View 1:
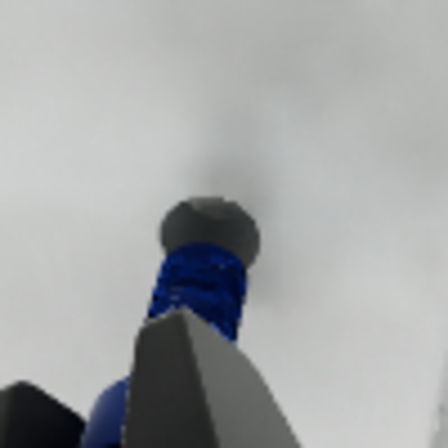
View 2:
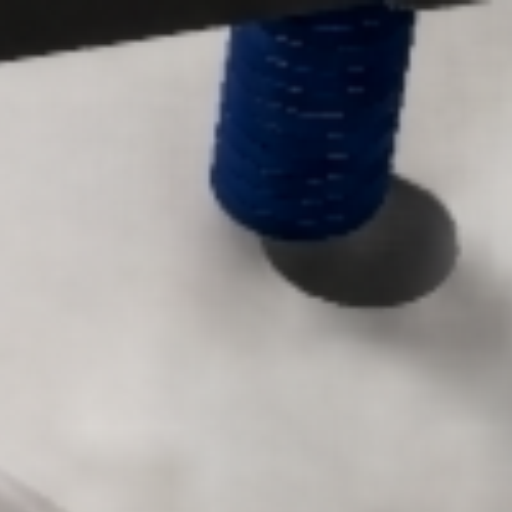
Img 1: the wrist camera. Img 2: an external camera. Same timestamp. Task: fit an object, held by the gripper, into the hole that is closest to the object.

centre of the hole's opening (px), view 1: (209, 239)
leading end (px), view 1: (204, 275)
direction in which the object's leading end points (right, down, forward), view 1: [0.17, -0.59, 0.79]
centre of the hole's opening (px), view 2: (359, 235)
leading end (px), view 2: (298, 184)
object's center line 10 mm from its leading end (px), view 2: (323, 20)
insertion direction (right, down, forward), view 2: [-0.09, 0.63, 0.77]
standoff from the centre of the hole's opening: 0.5 mm
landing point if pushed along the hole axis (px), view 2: (297, 193)
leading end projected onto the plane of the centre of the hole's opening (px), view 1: (205, 272)

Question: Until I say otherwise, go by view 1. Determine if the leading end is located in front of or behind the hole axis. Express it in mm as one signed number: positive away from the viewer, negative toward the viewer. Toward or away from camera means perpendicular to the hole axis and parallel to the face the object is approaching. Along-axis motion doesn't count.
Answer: 3.7

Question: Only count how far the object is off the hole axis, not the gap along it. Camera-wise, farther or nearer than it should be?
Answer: Farther

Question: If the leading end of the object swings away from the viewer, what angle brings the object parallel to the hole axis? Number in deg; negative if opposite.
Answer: 0

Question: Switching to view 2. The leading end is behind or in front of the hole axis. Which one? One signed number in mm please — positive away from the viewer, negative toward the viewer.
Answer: 2.1

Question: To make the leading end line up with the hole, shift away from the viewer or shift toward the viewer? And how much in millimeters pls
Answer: 2.1 mm toward
